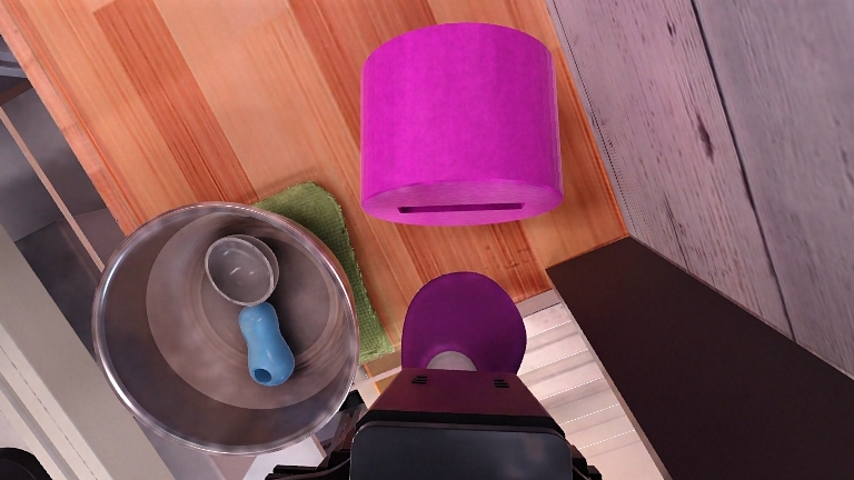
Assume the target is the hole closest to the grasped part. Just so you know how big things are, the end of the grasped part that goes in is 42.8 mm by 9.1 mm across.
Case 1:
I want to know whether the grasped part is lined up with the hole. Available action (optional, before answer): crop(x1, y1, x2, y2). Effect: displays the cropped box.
crop(330, 170, 580, 420)
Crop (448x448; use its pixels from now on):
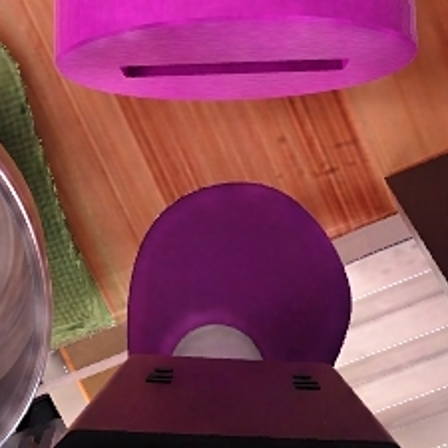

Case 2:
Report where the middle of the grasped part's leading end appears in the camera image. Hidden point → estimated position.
x=237, y=182

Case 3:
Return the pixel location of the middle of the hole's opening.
x=233, y=68

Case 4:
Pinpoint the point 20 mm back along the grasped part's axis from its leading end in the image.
x=238, y=284

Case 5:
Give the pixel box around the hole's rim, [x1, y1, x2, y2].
[118, 58, 350, 77]

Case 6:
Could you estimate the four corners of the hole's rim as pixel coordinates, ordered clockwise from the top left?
x=118, y=66, x=350, y=58, x=343, y=70, x=125, y=77

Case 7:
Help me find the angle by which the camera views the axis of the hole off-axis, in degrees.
77°

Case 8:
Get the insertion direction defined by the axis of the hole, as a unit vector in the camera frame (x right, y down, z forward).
[-0.02, -0.99, 0.15]

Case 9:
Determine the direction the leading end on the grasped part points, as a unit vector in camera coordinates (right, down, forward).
[0.01, -0.99, 0.14]

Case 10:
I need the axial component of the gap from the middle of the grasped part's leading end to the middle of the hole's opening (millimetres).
22.2 mm

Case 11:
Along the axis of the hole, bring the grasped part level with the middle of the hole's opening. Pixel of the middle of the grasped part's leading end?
x=234, y=73

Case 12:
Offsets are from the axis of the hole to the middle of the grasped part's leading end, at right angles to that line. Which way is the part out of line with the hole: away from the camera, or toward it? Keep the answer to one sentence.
It is out of line away from the camera.

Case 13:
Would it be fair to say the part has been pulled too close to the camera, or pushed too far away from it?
pushed

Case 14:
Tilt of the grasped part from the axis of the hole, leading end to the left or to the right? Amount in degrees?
right, 2°

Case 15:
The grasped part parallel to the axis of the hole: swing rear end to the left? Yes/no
no

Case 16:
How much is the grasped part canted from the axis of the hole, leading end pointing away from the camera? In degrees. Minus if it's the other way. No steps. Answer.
0

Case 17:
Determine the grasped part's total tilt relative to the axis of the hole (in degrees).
2°
